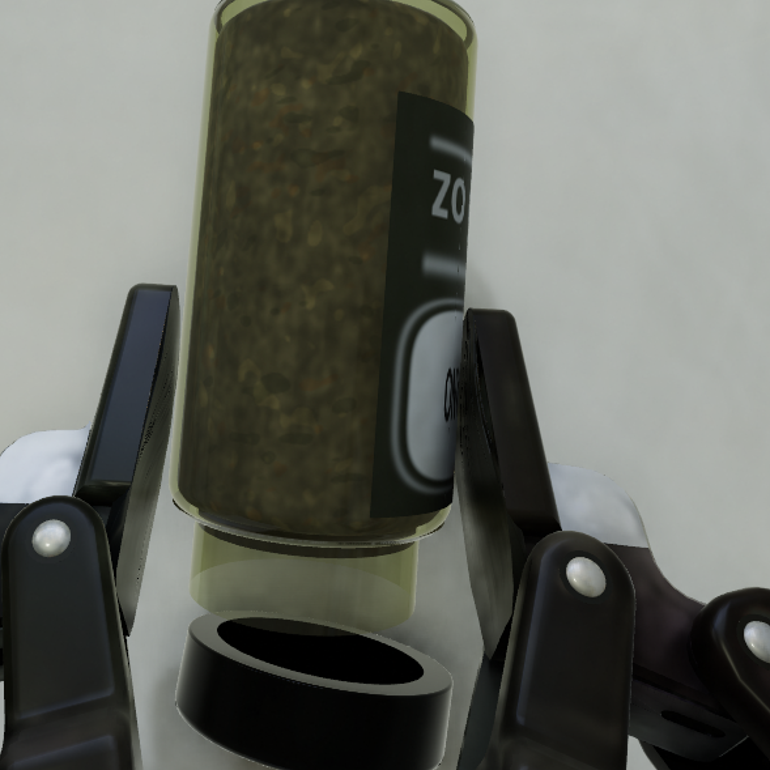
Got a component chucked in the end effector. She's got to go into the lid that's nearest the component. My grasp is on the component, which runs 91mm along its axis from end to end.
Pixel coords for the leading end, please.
[301, 592]

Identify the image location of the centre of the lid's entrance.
[319, 647]

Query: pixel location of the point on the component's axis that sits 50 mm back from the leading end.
[325, 268]

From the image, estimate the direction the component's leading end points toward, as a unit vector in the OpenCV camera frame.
[-0.08, 0.99, -0.09]

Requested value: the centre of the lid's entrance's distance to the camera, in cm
15.0 cm

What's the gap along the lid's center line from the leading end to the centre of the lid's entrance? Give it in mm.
10.4 mm

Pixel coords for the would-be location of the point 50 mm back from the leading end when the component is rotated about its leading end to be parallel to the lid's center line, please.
[354, 278]

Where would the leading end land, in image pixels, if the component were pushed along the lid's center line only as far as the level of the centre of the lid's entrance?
[289, 664]

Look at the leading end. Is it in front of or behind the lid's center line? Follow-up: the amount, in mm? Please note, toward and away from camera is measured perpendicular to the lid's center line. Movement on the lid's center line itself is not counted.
In front, 14.4 mm

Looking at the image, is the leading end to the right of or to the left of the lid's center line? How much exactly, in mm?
Left, 4.3 mm

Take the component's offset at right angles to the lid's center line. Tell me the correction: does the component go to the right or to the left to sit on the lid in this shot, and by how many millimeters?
To the right, 4.3 millimeters

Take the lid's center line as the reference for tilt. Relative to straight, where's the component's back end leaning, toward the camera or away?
It's leaning toward the camera.

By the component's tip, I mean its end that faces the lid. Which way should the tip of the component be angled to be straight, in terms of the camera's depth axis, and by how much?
Toward the camera, 8°

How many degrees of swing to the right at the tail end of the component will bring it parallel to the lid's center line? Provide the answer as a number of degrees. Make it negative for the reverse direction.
5

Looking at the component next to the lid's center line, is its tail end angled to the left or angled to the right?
Left
